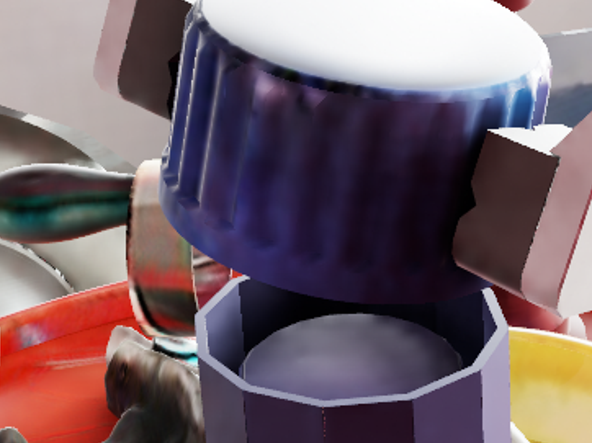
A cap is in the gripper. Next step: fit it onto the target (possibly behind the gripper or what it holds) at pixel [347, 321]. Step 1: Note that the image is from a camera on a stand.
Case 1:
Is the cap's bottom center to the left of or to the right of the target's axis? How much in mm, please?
0.0 mm
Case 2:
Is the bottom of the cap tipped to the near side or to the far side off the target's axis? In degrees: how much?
far side, 2°
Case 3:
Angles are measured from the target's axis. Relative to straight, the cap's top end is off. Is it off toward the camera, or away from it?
toward
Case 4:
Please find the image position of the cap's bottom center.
(340, 206)
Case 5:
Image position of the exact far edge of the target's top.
(343, 250)
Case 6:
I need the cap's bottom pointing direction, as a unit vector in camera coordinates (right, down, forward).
[-0.09, 0.91, 0.41]
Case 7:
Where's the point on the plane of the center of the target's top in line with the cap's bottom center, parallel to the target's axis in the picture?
(347, 321)
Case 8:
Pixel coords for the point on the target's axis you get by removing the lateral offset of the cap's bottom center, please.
(340, 206)
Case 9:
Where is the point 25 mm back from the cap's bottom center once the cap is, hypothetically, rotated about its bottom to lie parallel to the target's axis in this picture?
(329, 28)
